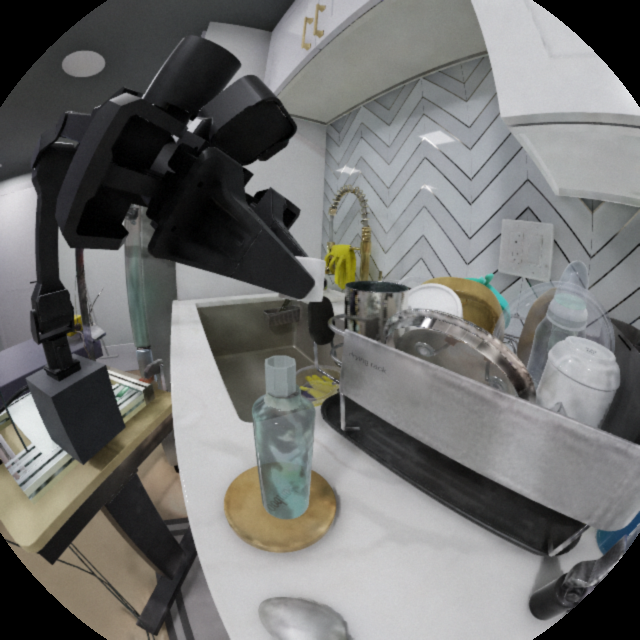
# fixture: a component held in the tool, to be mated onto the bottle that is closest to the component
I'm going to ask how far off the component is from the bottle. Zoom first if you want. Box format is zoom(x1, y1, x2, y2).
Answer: zoom(240, 220, 430, 410)
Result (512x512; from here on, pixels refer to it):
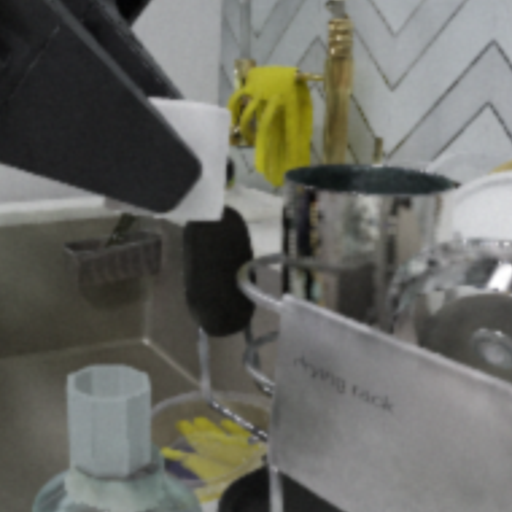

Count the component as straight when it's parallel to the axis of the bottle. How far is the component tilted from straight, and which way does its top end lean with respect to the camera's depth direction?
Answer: 8 degrees, top end away from the camera

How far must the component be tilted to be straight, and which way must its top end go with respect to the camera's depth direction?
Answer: 8 degrees, top end toward the camera

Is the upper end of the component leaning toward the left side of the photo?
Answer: No

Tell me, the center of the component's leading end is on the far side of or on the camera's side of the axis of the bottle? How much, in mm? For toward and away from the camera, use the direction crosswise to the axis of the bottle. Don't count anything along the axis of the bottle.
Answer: 3.0 mm to the far side

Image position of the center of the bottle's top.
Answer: (108, 382)

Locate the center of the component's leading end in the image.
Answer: (162, 213)

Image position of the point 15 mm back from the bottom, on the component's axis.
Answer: (170, 135)

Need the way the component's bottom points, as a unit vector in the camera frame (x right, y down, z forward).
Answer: [-0.11, 0.98, 0.14]

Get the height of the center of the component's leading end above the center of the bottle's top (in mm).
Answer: 34.4

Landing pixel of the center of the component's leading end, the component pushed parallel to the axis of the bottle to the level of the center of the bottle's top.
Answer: (158, 376)

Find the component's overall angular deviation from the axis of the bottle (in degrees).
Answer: 9
